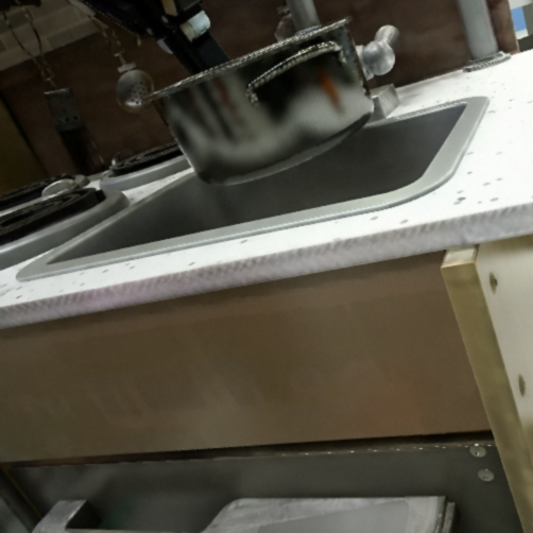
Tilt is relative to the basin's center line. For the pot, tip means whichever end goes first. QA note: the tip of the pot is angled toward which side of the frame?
Right
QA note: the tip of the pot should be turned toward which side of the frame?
Left
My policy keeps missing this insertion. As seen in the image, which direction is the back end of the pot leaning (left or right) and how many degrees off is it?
Left, 3.1 degrees
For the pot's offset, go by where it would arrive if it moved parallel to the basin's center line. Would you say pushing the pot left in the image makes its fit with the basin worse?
No
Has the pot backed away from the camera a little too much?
Yes
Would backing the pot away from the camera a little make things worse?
Yes
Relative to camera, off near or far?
Far
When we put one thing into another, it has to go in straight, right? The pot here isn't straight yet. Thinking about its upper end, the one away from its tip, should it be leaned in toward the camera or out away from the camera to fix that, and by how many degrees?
Out away from the camera, 1.8 degrees.
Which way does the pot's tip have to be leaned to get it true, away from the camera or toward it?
Toward
